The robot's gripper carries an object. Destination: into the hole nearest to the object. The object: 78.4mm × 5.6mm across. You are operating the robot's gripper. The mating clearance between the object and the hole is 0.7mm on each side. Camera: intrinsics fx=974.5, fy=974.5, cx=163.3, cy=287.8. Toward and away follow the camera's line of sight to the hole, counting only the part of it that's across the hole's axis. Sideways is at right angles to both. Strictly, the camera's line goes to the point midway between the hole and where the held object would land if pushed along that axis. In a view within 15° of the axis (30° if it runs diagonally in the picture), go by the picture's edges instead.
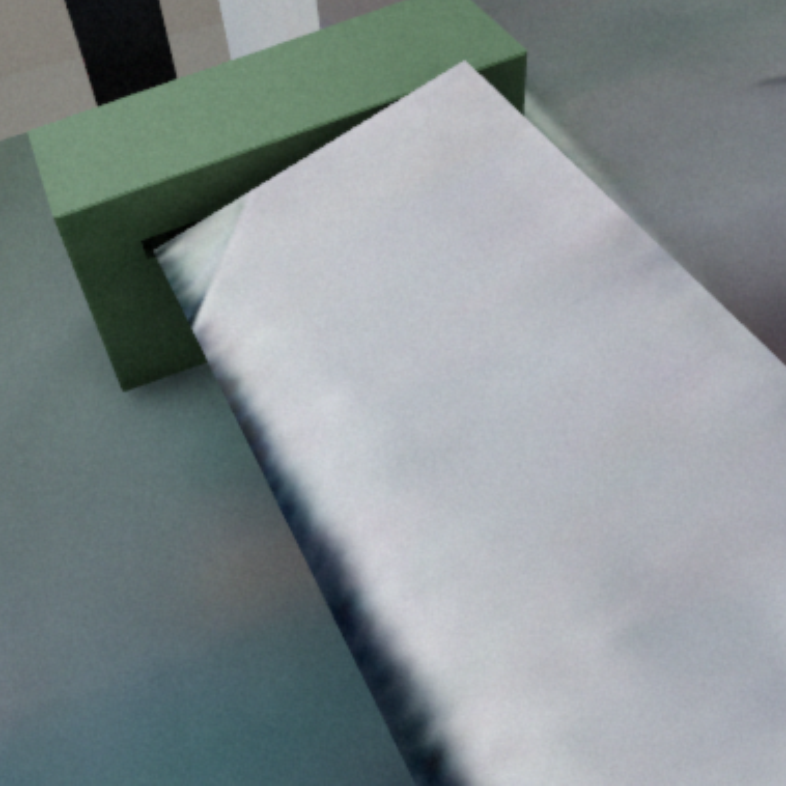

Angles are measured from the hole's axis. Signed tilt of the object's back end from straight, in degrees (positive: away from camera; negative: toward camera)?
+4°

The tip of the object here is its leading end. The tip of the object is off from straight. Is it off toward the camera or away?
toward

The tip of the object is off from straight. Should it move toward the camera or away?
away

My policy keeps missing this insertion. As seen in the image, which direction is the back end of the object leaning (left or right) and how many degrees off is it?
Right, 2 degrees

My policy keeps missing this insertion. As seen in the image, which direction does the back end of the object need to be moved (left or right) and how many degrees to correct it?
Left, 2 degrees

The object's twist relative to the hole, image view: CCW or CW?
CCW

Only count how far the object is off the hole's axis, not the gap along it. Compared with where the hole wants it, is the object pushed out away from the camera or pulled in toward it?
Pulled in

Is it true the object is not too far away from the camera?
Yes
